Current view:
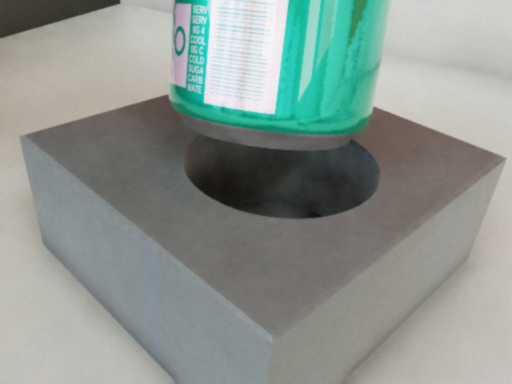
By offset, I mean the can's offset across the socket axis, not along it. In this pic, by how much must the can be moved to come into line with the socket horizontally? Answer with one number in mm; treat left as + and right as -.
-5 mm
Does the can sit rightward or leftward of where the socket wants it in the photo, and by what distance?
Leftward, 5 mm
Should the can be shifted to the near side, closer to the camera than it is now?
Yes
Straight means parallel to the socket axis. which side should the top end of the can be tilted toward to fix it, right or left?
left
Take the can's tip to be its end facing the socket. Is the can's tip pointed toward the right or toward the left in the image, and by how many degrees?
Toward the left, 2°
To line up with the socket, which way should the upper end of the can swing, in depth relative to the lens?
Toward the lens
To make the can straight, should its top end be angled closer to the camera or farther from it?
It should be angled closer to the camera.
